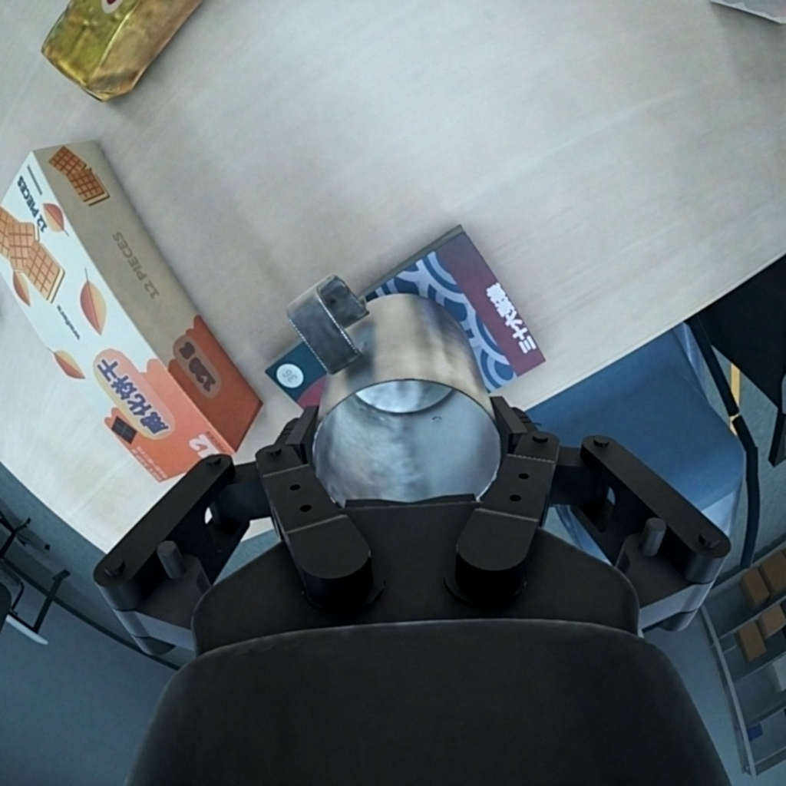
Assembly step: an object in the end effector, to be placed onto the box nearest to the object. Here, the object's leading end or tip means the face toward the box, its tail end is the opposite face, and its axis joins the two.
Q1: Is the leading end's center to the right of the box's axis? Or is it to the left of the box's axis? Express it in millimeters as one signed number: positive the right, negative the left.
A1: -1
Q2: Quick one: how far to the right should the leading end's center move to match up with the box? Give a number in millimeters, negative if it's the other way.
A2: 1
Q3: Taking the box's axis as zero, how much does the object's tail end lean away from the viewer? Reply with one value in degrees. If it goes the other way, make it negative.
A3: -5
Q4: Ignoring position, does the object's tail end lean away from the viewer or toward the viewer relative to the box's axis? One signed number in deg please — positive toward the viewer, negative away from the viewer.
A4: 5
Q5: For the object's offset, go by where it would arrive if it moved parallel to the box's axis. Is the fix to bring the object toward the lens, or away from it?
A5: Away from the lens, 19 mm.
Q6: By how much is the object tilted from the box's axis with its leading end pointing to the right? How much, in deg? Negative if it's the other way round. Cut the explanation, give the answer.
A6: -1
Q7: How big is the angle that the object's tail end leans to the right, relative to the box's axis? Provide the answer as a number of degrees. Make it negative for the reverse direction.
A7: 1
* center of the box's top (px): [404, 365]
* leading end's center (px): [402, 358]
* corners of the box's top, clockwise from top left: [262, 371], [467, 227], [546, 362], [359, 464]
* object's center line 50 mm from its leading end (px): [405, 412]
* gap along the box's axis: 25 mm
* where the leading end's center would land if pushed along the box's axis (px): [402, 336]
